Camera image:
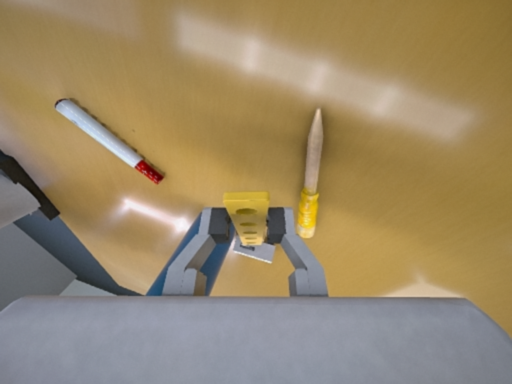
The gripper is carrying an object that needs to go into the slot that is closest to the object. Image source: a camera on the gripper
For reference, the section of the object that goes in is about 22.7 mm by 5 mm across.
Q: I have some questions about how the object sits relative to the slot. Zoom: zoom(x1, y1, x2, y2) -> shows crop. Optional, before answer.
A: zoom(190, 200, 290, 300)
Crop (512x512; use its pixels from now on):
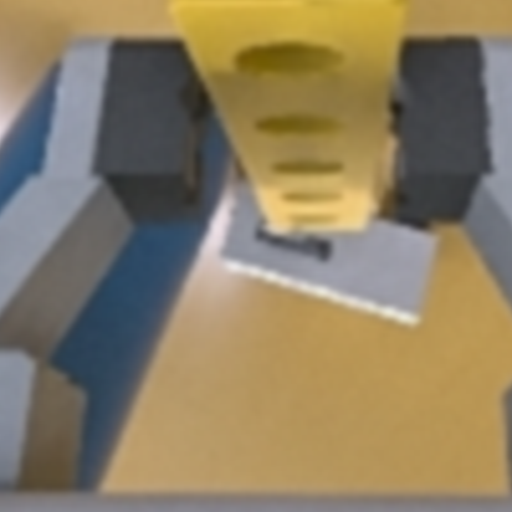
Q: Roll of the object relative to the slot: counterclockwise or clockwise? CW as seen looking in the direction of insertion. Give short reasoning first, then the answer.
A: Across its leading end, its midline runs from (272, 219) to (362, 219)
Matched to the slot, that would run from (274, 206) to (361, 232)
So it's rolled about 16° counterclockwise
Final answer: Counterclockwise
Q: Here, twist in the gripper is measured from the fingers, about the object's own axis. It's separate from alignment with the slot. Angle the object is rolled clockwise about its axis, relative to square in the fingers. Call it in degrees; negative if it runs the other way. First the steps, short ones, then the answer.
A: Across its leading end, its midline runs from (272, 219) to (362, 219)
Square in the fingers, that would run from (272, 219) to (362, 219)
So it's rolled about 0°
Final answer: 0
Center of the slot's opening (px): (293, 240)
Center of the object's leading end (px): (317, 219)
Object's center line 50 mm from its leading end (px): (314, 181)
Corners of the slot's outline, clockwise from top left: (259, 220), (333, 242), (328, 261), (253, 239)
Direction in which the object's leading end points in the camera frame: [-0.01, 0.40, 0.92]
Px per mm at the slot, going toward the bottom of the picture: 3.4
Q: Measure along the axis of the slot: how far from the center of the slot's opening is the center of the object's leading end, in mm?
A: Unclear from nearly end-on: about 42 to 72 mm. A look from the side would help.
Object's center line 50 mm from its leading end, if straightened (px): (310, 176)
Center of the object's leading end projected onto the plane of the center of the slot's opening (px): (323, 252)
